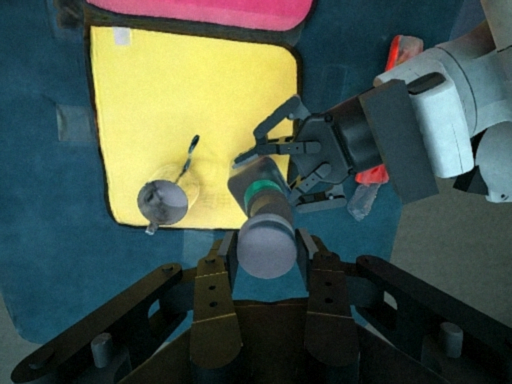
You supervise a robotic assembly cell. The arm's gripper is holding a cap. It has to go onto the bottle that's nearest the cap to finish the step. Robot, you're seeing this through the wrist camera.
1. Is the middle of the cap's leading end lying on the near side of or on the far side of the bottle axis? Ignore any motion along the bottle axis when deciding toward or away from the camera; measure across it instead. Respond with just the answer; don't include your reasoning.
far side

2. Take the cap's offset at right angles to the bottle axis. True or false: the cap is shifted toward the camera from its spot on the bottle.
False

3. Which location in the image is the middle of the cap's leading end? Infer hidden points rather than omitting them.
(266, 238)

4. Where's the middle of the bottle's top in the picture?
(273, 222)

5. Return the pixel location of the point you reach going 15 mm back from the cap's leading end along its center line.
(266, 249)

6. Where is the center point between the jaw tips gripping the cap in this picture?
(266, 247)

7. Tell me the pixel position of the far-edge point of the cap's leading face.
(273, 260)

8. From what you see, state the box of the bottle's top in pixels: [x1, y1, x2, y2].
[252, 202, 293, 240]

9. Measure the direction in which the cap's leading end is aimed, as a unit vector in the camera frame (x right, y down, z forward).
[0.02, -0.33, 0.94]

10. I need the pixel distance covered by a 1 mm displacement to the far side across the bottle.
1.2

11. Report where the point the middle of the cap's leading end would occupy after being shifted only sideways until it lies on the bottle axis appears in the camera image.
(276, 231)

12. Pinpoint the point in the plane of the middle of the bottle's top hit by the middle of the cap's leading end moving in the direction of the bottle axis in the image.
(263, 228)

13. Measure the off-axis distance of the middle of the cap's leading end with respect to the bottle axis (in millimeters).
9
